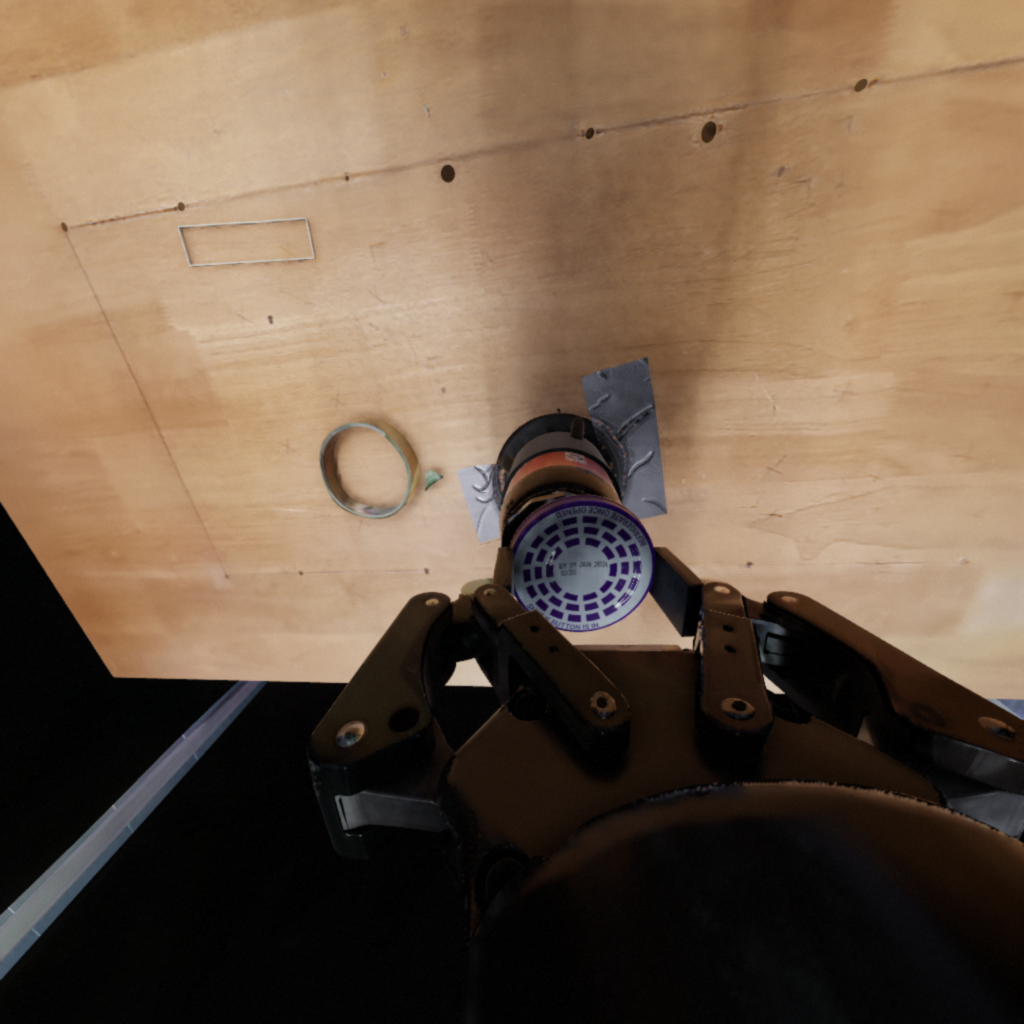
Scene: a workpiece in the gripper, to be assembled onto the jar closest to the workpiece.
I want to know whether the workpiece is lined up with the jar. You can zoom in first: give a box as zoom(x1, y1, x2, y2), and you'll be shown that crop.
zoom(430, 400, 720, 690)
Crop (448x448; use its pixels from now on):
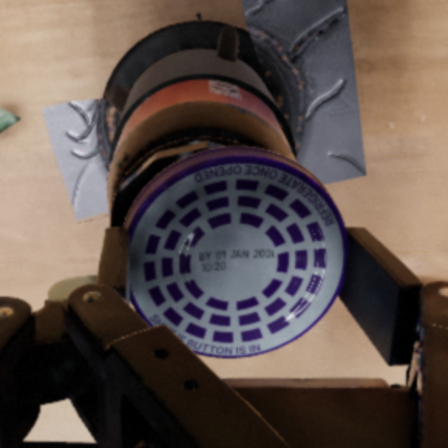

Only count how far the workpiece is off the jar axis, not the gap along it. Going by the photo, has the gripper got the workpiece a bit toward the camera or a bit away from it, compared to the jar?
A bit away from the camera, 2 mm.

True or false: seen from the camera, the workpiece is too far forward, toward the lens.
False

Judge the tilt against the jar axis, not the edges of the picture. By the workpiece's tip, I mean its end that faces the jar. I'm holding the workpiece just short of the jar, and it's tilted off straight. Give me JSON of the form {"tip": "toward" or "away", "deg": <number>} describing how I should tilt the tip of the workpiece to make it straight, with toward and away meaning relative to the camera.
{"tip": "toward", "deg": 2}

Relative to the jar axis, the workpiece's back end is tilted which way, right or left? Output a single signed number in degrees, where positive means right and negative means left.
6

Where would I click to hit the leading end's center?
(230, 251)

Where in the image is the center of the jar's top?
(203, 239)

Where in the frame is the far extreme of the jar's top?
(211, 320)

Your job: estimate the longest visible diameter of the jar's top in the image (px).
196

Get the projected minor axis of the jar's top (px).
170

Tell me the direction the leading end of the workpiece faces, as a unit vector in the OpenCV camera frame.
[0.01, -0.33, 0.95]

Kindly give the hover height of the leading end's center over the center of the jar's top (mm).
5

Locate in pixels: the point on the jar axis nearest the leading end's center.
(203, 246)

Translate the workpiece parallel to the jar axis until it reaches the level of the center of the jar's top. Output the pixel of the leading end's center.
(228, 244)
